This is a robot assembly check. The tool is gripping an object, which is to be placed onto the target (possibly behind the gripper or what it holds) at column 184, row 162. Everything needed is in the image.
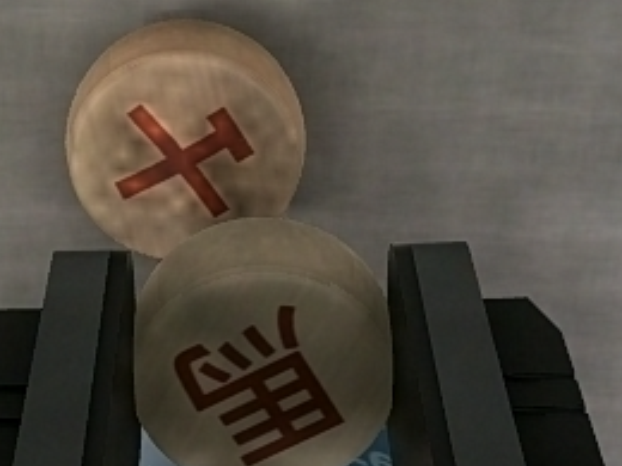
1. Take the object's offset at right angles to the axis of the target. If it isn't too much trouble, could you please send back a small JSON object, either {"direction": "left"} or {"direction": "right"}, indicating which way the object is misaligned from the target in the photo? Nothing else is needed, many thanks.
{"direction": "right"}

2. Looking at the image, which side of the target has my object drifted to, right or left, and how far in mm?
Right, 8.0 mm

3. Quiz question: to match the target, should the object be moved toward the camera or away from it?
Toward it

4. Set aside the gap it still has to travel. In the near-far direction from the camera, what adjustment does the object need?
Move it nearer the camera.
